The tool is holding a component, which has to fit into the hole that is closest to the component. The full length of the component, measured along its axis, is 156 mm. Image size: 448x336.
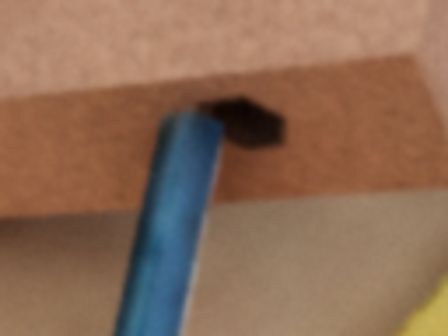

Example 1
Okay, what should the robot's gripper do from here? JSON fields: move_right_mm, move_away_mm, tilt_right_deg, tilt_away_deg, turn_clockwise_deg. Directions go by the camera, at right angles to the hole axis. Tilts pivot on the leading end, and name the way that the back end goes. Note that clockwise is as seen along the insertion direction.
{"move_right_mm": 5.2, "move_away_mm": -1.9, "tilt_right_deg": -1, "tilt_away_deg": -3, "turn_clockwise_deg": 0}
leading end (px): (195, 125)
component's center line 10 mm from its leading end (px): (178, 206)

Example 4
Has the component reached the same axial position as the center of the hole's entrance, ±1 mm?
yes
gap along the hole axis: 0.0004 m
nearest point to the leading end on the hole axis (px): (243, 126)
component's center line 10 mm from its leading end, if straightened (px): (176, 204)
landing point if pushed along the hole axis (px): (196, 121)
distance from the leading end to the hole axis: 0.0055 m
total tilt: 3.0 deg
